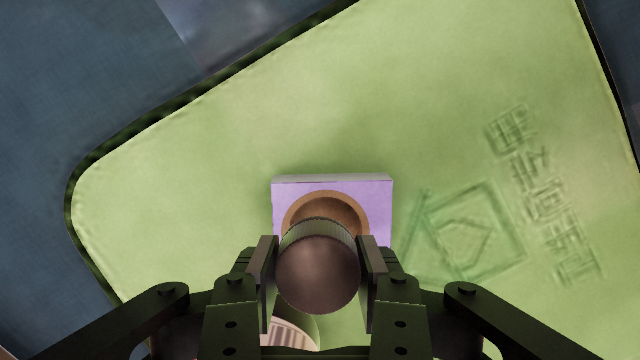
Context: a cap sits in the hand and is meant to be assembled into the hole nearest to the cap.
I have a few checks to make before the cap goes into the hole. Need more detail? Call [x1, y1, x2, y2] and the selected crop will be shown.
[240, 160, 400, 320]
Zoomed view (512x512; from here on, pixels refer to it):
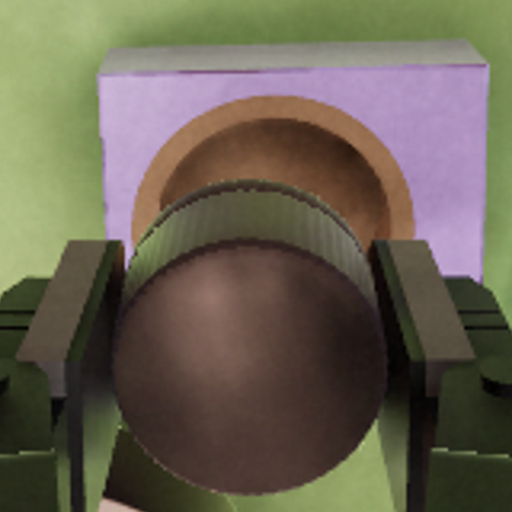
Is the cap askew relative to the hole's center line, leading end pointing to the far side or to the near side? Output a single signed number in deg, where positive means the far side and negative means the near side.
+1
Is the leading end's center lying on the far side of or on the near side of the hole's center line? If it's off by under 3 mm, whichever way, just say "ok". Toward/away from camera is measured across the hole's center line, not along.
Near side
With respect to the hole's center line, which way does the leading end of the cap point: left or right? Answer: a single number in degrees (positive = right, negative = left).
+1
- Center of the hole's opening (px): (273, 232)
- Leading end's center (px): (249, 294)
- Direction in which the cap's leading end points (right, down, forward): [0.00, -0.22, 0.98]
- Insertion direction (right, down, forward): [-0.02, -0.23, 0.97]
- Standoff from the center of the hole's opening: 3.4 cm
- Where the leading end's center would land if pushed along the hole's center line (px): (245, 207)
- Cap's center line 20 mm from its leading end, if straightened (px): (252, 366)
